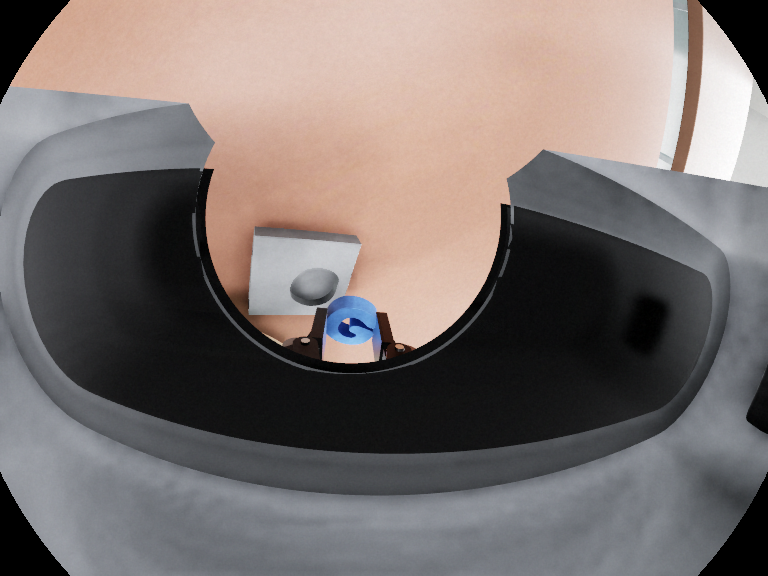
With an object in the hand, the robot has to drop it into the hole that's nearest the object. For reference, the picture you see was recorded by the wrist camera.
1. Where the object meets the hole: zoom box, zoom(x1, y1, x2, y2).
zoom(250, 230, 400, 380)
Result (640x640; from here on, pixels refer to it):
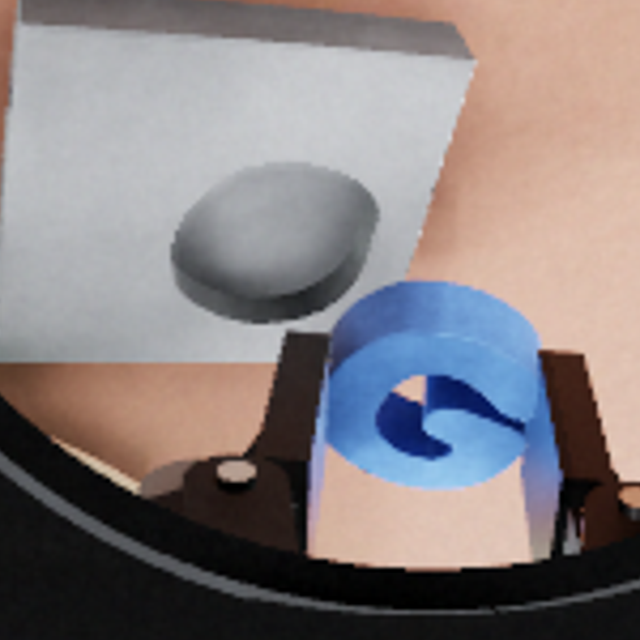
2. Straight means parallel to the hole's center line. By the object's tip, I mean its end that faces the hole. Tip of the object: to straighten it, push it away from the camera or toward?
Toward
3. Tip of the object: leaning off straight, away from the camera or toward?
Away
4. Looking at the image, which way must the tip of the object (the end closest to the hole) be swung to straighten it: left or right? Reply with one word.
left
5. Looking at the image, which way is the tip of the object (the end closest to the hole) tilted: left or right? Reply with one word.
right
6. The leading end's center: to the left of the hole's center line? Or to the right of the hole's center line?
right
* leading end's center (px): (431, 357)
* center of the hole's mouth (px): (276, 244)
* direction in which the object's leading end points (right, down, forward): [-0.07, -0.60, 0.79]
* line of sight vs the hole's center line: 41 degrees
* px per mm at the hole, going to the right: 6.0
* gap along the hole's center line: 34.7 mm
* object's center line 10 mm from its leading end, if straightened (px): (451, 405)
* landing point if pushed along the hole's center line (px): (373, 215)
